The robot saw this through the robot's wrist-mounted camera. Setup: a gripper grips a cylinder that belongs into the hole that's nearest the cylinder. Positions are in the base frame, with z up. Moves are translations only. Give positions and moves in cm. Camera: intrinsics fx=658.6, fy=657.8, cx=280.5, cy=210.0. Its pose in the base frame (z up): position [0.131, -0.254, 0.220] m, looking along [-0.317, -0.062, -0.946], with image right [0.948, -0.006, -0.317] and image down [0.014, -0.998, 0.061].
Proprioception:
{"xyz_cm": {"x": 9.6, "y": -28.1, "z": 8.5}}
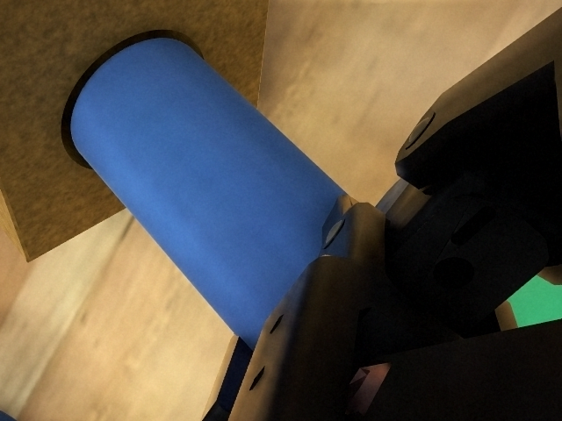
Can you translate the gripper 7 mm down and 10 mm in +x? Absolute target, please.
{"x": 10.6, "y": -28.1, "z": 7.8}
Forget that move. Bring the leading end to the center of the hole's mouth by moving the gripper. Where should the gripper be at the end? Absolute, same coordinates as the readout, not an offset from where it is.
{"x": 9.4, "y": -28.1, "z": 8.1}
